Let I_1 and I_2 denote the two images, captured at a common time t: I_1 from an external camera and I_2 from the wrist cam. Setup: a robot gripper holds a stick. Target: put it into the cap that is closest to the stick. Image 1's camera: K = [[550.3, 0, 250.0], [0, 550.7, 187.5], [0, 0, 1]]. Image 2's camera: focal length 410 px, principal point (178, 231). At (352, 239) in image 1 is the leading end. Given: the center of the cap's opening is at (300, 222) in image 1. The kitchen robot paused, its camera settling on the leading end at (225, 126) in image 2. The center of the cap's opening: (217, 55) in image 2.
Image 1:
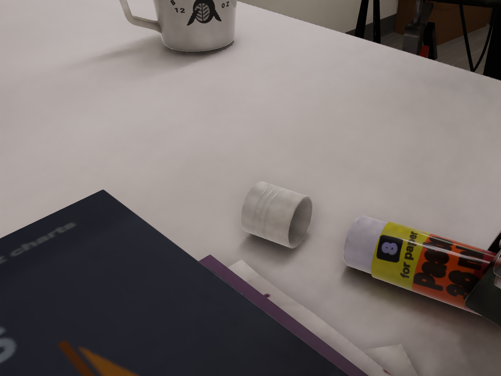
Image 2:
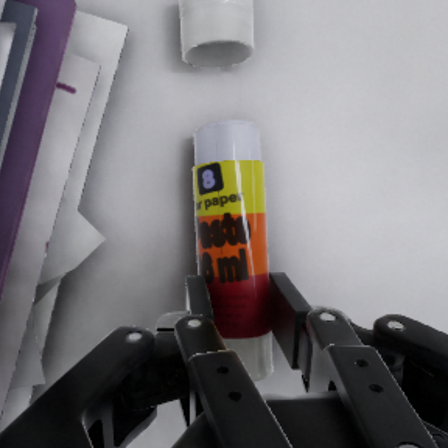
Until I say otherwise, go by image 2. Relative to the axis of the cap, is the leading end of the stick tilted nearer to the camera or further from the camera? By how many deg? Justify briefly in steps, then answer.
If it were straight, the stick would be seen about 78° from end-on
It's seen about 77° from end-on
Its tail end leans 78 - 77 = 1° nearer to the camera, so its leading end points further from the camera
Answer: Further, 1°
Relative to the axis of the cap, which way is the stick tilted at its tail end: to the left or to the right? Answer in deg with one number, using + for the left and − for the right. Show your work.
Leading end at (225, 126)
50 mm back along its center line: (231, 247)
If it were straight, that would be at (230, 247)
The difference has a component of 1.4 px to the right
At about 2.43 px/mm, that's 1.4 / 2.43 = 0.6 mm
Its tail end leans asin(0.6 / 50) = 1° that way, so its leading end points to the left
Answer: -1
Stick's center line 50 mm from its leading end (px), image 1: (451, 272)
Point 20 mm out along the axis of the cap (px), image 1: (335, 234)
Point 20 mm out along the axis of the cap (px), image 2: (219, 105)
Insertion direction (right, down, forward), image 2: [-0.04, -1.00, -0.03]
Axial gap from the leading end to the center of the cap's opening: 28.3 mm
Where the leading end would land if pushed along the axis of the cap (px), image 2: (223, 56)
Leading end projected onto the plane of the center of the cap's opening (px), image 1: (302, 222)
